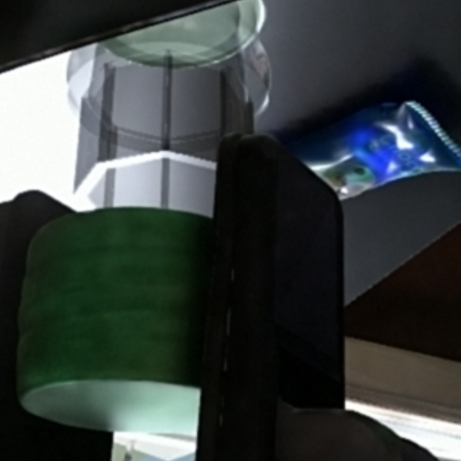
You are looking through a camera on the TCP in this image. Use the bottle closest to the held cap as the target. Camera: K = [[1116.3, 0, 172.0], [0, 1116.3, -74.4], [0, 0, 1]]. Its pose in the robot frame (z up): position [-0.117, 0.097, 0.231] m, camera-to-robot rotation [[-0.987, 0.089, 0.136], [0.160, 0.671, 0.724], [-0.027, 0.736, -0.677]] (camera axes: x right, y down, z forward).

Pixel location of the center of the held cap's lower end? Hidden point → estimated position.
(143, 245)
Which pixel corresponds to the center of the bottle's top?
(164, 199)
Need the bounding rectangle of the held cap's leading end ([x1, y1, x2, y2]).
[30, 201, 258, 282]
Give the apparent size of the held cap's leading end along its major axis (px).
228
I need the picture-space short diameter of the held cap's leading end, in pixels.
80
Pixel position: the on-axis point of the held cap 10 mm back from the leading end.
(139, 336)
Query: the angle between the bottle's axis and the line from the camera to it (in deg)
61
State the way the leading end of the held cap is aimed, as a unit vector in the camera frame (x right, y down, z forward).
[0.03, -0.81, 0.59]
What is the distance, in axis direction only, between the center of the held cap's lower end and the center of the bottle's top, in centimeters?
0.56
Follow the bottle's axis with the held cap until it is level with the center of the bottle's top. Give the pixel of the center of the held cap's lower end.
(145, 200)
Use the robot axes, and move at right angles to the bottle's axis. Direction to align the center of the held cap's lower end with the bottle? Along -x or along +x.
-x
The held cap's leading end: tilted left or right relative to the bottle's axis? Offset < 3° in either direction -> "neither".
neither
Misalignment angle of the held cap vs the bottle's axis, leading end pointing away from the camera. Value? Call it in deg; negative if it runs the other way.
-7
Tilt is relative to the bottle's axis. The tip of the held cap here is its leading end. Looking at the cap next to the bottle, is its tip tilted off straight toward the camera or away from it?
Its tip is tilted off toward the camera.
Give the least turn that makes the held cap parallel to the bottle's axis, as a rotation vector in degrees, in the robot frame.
[6, -1, 0]
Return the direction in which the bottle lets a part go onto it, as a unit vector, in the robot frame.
[0.00, 0.00, -1.00]
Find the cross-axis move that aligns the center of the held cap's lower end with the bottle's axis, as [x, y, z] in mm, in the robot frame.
[-2.1, 0.0, 0.0]
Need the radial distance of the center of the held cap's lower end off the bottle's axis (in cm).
0.21
